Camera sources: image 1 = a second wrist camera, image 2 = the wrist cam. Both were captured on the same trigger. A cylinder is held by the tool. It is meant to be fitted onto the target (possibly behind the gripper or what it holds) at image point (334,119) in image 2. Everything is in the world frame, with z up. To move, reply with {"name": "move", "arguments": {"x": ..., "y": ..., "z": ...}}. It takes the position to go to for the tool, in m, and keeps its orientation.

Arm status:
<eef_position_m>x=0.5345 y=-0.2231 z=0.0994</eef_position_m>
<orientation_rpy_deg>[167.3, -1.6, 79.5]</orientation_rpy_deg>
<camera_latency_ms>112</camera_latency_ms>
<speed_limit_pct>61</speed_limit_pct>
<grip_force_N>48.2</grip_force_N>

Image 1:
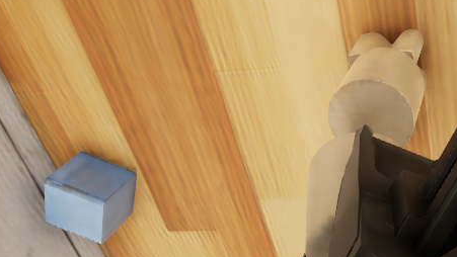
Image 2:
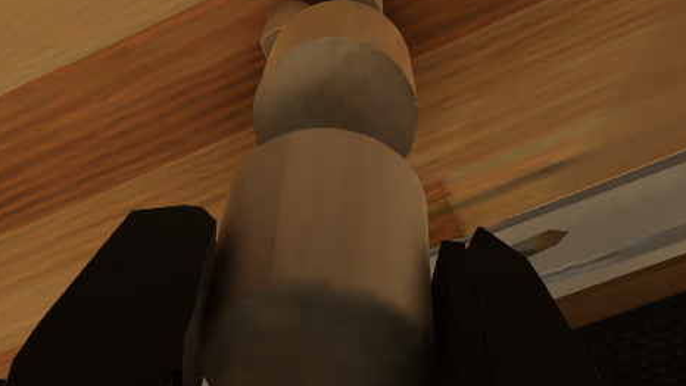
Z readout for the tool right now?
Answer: 0.0994
